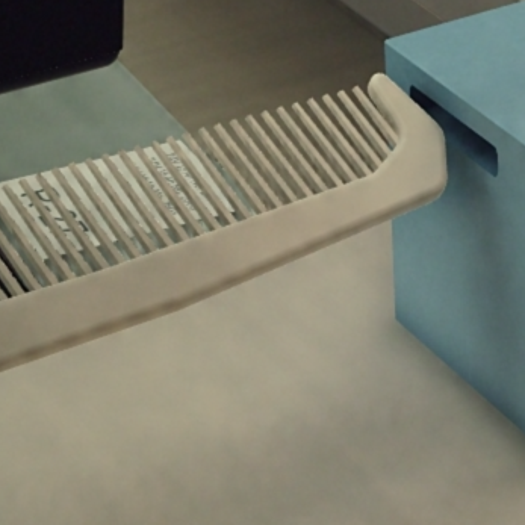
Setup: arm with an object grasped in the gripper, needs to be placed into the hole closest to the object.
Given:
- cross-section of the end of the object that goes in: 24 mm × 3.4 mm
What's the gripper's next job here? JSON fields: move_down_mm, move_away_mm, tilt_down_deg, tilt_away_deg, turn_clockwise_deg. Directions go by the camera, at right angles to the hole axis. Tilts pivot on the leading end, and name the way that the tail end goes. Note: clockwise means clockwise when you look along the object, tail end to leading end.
{"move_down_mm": 0.4, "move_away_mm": 0.2, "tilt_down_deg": 0, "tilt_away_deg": 0, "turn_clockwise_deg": -32}
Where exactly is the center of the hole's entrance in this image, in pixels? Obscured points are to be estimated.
(452, 130)
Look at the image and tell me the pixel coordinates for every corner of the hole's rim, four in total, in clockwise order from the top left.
(409, 82), (497, 148), (498, 179), (410, 112)
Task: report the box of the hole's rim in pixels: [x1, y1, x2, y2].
[409, 82, 498, 179]
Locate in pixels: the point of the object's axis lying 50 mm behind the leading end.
(141, 223)
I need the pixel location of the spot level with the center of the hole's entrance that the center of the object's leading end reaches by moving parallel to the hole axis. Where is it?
(452, 127)
